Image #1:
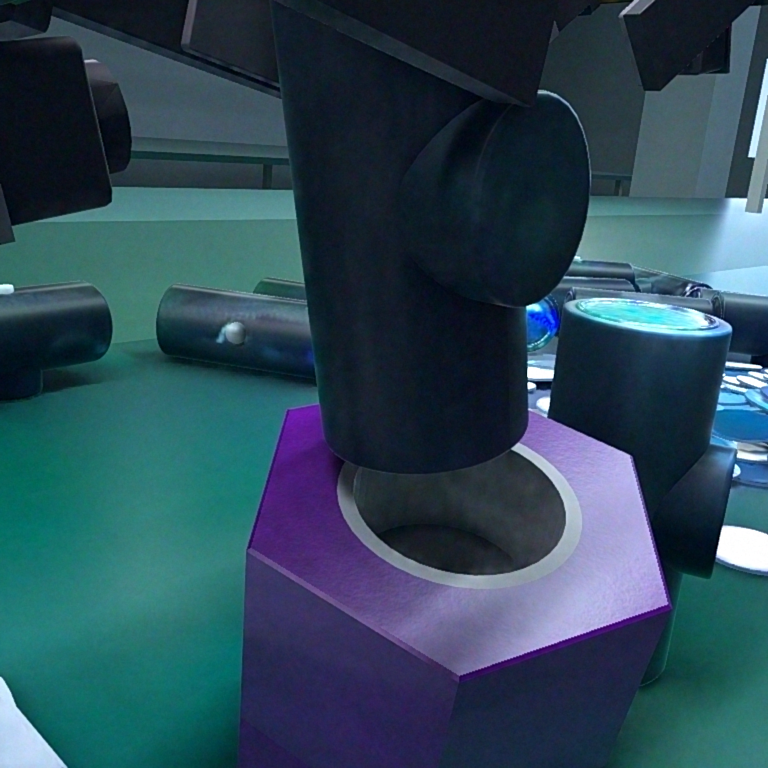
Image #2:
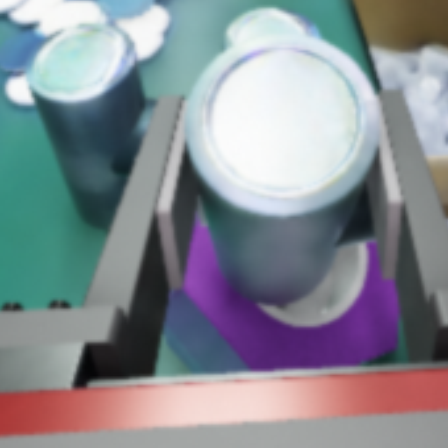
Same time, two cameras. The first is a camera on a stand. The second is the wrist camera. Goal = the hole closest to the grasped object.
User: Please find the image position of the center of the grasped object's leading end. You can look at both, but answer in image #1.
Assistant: (425, 428)
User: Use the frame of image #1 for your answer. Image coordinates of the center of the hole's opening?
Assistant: (459, 496)
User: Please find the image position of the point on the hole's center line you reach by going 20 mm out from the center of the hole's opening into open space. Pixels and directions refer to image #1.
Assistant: (474, 426)
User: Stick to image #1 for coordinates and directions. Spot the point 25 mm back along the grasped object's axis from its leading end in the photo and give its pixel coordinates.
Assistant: (418, 327)
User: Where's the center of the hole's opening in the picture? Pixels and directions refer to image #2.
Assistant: (303, 246)
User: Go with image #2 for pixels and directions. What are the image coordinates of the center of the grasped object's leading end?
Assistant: (276, 236)
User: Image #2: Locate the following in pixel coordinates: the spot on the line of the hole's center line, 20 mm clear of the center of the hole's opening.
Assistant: (319, 231)
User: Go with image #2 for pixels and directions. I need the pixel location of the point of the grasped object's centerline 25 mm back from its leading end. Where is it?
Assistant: (277, 217)
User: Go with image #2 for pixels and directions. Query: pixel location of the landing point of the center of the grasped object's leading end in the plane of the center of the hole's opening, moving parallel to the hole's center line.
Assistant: (269, 244)
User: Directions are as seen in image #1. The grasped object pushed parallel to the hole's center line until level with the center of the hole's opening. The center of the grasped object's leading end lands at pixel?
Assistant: (419, 462)
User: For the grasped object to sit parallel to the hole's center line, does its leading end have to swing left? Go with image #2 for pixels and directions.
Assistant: yes
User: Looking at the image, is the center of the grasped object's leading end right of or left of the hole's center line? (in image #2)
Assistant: left
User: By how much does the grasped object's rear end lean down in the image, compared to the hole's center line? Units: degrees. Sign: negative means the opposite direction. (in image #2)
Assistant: 3
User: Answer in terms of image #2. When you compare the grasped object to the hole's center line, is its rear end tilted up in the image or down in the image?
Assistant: down
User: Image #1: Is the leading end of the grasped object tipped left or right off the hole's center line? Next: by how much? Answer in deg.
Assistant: 13 deg right
